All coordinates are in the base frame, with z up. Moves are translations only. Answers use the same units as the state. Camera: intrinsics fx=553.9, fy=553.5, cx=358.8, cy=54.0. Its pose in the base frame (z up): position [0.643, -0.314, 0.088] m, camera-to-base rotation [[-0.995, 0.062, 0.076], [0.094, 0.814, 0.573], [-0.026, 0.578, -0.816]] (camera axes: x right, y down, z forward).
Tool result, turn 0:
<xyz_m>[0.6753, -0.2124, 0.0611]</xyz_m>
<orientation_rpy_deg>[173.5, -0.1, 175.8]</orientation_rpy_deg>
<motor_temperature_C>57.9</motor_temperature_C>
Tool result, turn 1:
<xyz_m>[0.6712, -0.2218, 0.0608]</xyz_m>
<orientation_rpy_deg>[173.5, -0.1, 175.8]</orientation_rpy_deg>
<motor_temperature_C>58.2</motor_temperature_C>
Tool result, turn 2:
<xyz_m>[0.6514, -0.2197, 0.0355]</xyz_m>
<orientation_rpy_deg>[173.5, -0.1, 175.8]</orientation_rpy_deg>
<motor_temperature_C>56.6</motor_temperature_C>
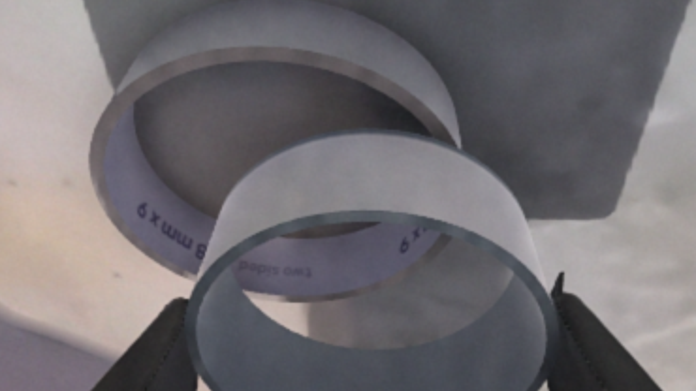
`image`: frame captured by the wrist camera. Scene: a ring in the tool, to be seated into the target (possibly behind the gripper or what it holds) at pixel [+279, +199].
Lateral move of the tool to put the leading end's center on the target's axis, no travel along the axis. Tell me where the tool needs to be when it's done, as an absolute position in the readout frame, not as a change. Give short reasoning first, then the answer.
Now at [0.6514, -0.2197, 0.0355]
Move by [0.0172, -0.0098, 0.0000]
x: 0.6514 + 0.0172 = 0.6686
y: -0.2197 - 0.0098 = -0.2295
z: 0.0355 + 0.0000 = 0.0355
=> [0.6686, -0.2295, 0.0355]
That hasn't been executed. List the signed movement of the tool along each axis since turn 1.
[-0.0198, 0.0021, -0.0253]
